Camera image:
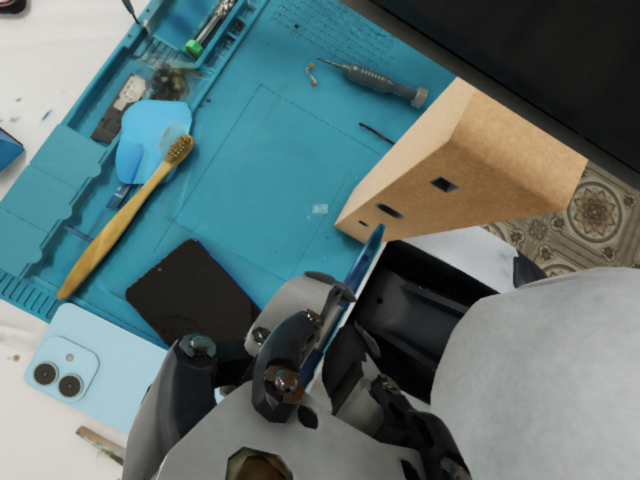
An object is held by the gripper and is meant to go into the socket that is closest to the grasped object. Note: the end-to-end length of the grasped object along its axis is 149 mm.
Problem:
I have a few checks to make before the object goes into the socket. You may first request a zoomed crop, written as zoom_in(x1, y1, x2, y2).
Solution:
zoom_in(330, 190, 430, 290)
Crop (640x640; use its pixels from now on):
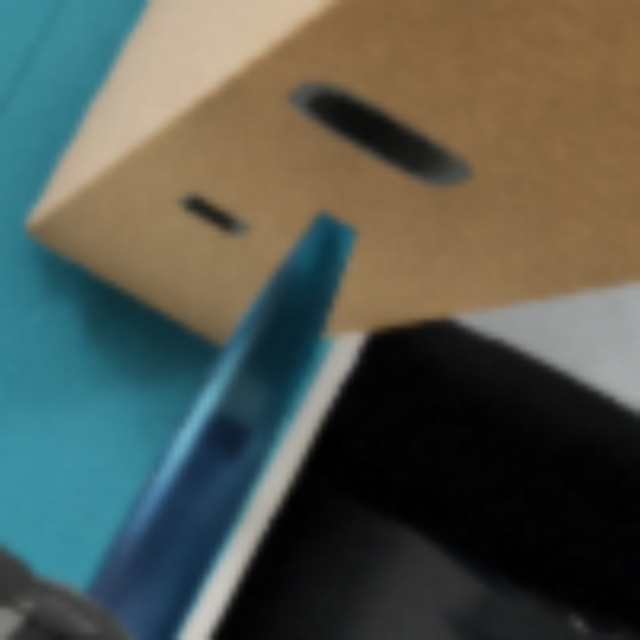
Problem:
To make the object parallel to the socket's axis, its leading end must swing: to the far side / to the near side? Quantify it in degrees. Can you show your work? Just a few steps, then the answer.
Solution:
If it were straight, the object would be seen about 74° from end-on
It's seen about 76° from end-on
Its back end leans 76 - 74 = 2° to the far side, so its leading end points to the near side
Answer: 2° to the far side
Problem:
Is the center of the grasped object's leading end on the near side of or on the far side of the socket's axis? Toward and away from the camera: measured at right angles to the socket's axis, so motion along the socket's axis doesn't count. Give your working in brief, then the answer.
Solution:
Leading end at [338, 221], socket at [379, 135]
Gap along the axis ≈ 7.3 mm
Pushed straight in, it lands at [378, 146]
Its miss has a component of 11.0 px to the far side
Scale that way ≈ 3.92 px/mm
Offset = 11.0 / 3.92 = 2.8 mm
Answer: far side
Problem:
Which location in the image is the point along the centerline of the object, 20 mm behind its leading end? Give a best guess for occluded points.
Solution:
[226, 432]
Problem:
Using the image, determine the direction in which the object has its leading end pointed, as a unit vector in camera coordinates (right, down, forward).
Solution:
[0.48, -0.87, 0.09]
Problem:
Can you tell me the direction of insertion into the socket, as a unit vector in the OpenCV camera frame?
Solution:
[0.48, -0.87, 0.12]
